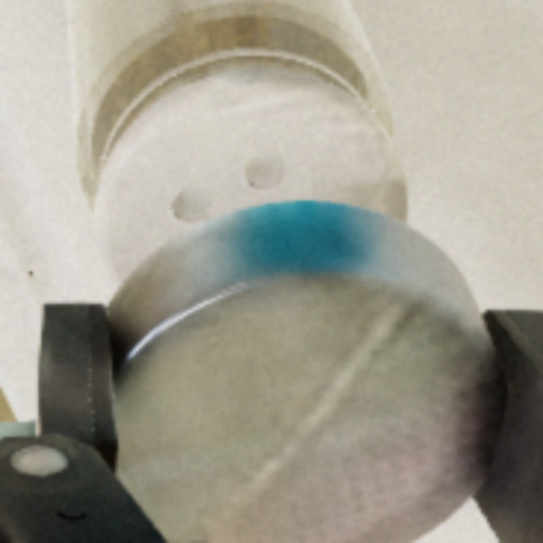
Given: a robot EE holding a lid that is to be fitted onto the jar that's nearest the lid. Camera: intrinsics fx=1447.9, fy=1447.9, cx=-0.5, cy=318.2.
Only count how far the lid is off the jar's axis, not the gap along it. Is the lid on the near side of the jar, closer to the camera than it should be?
No
